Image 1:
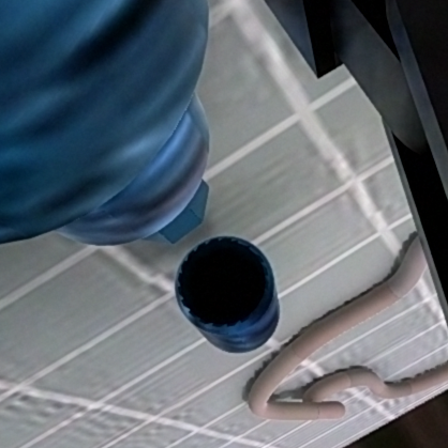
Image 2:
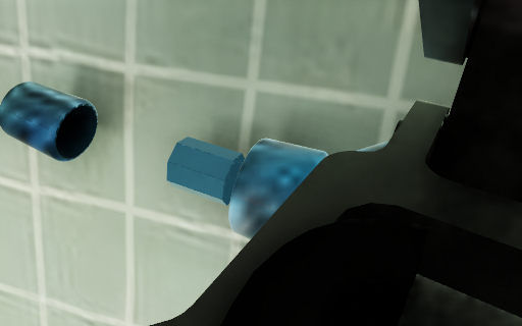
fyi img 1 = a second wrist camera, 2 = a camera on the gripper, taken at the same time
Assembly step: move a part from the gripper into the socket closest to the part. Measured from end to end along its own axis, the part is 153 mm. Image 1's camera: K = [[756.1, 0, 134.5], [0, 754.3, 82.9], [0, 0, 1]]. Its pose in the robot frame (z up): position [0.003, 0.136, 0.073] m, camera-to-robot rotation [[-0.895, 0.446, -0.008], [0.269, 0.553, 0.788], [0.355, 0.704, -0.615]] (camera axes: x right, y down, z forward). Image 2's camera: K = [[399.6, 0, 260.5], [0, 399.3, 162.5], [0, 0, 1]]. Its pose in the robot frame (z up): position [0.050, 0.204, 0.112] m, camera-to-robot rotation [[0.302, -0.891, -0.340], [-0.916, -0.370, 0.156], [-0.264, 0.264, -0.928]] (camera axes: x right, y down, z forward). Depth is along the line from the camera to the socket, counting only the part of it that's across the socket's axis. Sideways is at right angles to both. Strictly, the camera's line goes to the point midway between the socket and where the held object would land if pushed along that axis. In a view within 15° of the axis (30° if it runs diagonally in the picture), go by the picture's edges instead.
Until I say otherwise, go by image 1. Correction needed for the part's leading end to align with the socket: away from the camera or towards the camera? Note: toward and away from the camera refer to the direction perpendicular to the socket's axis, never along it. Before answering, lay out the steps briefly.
Image 1: leading end at [165, 199], socket at [222, 281]
Image 2: leading end at [180, 161], socket at [77, 132]
Let g be the gap along the axis, d the offset away from image 1's camera, and s the offset to the right in image 1
s ≈ -2.1 mm
In image 1 it looks 15.1 mm out along the axis: 0.36 g + 0.93 d + 0.02 s = 15.1
In image 2 it looks 27.1 mm out along the axis: 0.83 g + 0.49 d + 0.27 s = 27.1
Solving: g = 30.7 mm, d = 4.4 mm
=> Towards
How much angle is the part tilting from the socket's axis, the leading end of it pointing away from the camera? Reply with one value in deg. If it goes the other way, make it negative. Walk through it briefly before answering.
Leading end at [165, 199]
50 mm back along its center line: [20, 52]
If it were straight, that would be at [55, 1]
The difference has a component of 25.2 px towards the camera
At about 6.84 px/mm, that's 25.2 / 6.84 = 3.7 mm
Its back end leans asin(3.7 / 50) = 4° that way, so its leading end points away from the camera
=> 4
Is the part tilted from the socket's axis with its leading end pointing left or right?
Right
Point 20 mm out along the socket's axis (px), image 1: [201, 240]
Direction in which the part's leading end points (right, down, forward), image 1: [0.33, 0.44, 0.84]
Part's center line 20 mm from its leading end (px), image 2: [245, 183]
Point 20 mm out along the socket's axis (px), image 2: [137, 158]
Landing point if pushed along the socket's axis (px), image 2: [88, 122]
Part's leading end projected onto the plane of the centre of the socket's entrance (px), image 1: [202, 267]
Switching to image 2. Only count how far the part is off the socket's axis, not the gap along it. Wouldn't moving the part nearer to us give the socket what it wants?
Yes
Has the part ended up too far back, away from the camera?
Yes
